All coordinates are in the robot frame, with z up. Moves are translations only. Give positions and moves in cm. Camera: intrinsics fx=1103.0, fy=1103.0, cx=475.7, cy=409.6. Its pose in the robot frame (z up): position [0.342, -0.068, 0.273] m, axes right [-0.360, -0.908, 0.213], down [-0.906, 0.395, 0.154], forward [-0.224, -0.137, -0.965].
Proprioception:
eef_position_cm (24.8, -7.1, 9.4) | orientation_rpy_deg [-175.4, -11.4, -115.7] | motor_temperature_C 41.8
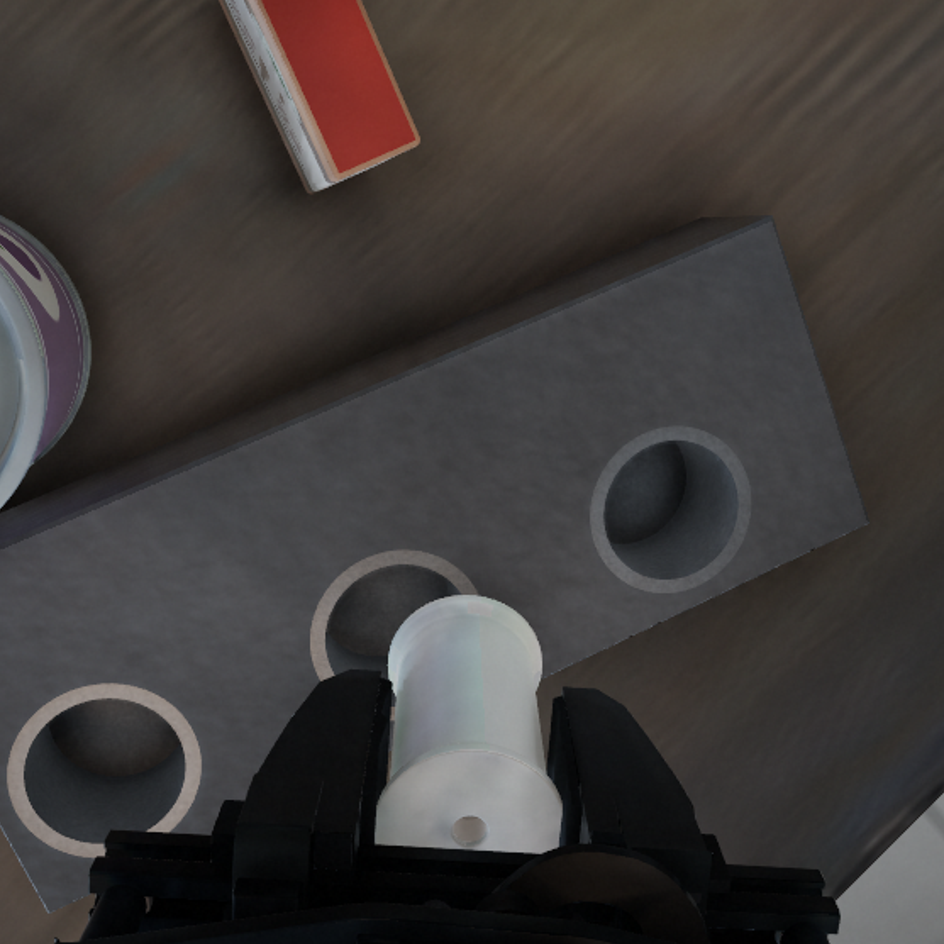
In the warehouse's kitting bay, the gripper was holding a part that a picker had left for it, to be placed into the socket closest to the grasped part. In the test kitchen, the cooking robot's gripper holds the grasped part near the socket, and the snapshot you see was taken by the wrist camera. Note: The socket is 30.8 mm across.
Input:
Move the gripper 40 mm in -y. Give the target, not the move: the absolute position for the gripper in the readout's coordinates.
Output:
(24.8, -11.1, 9.4)
